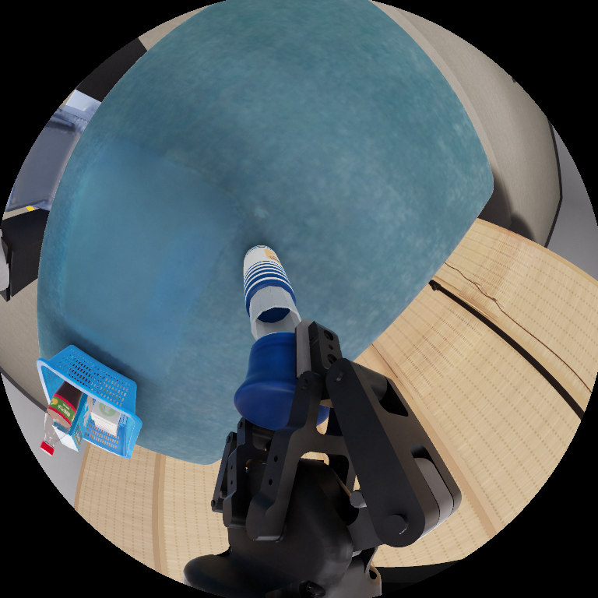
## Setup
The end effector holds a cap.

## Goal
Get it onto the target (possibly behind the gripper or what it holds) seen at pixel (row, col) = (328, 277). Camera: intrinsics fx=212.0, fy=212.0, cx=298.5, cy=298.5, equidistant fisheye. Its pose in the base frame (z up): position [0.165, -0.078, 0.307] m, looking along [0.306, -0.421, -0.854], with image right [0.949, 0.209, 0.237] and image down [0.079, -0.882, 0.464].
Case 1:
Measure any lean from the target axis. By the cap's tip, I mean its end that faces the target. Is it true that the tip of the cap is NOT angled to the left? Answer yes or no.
yes
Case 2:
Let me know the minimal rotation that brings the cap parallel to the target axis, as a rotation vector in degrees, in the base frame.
[-6, 15, 0]
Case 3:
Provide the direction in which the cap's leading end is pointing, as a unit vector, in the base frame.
[0.26, 0.10, -0.96]
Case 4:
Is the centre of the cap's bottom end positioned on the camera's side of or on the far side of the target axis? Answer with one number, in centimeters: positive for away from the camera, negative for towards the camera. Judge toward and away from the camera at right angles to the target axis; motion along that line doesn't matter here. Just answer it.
-0.40
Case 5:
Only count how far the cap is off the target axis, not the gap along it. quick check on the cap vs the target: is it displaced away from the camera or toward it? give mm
toward the camera, 4.0 mm
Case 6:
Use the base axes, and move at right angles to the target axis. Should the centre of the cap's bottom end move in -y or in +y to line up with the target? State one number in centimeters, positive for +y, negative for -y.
-0.40
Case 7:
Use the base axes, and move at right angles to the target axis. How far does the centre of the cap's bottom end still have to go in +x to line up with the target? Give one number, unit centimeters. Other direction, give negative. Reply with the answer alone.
+0.06
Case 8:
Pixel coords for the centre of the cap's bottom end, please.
[287, 360]
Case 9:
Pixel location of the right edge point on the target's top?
[302, 321]
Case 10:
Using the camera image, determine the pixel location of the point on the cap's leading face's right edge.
[325, 357]
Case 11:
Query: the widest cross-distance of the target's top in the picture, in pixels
51
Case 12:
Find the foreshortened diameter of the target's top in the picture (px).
41
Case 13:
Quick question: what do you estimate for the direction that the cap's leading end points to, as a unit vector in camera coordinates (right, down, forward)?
[0.04, -0.52, 0.86]
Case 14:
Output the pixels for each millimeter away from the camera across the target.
1.0
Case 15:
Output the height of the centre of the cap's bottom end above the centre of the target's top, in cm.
4.06
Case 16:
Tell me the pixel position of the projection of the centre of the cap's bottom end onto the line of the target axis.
[287, 365]
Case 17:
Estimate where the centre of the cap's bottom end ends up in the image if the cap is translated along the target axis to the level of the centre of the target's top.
[277, 323]
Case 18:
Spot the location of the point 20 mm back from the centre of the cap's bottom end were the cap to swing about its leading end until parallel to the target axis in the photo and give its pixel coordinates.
[294, 385]
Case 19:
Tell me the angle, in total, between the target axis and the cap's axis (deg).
16
